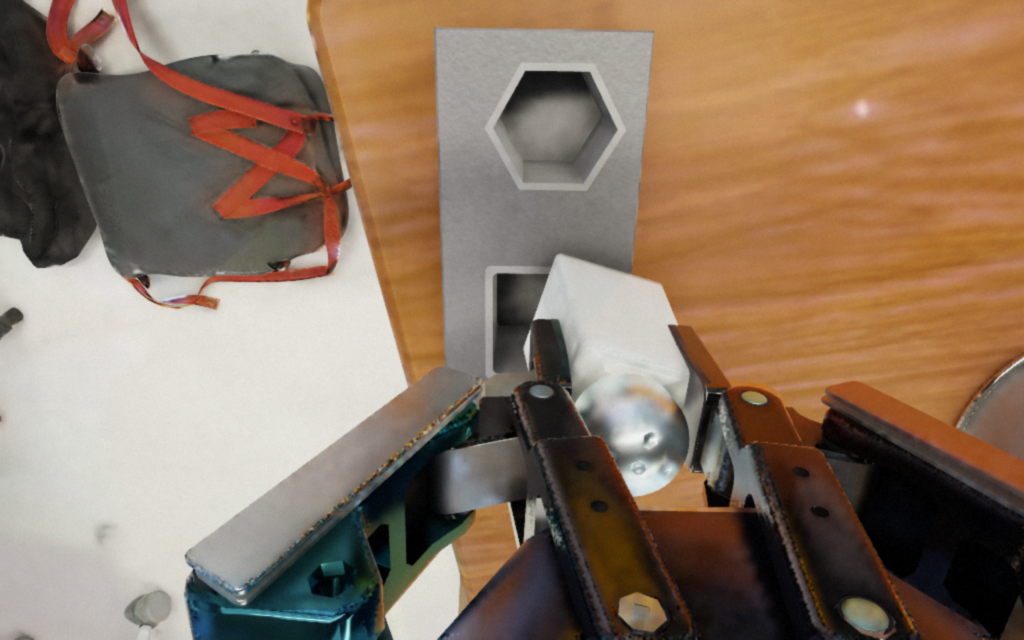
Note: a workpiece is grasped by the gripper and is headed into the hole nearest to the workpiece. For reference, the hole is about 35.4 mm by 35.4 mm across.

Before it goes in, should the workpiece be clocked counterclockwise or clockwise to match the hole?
counterclockwise
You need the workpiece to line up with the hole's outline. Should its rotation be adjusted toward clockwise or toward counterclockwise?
It should be adjusted toward counterclockwise.
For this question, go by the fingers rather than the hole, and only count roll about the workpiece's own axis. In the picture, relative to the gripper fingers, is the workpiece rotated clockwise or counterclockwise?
It's rotated clockwise.
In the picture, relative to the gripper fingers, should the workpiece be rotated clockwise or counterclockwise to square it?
It should be rotated counterclockwise.
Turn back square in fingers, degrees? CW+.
-15°
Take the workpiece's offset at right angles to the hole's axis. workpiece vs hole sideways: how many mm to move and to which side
14 mm, left
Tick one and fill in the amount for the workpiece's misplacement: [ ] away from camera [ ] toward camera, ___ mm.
Toward camera, 1 mm
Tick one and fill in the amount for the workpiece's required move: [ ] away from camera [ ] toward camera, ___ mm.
Away from camera, 1 mm
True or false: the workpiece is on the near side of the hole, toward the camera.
True
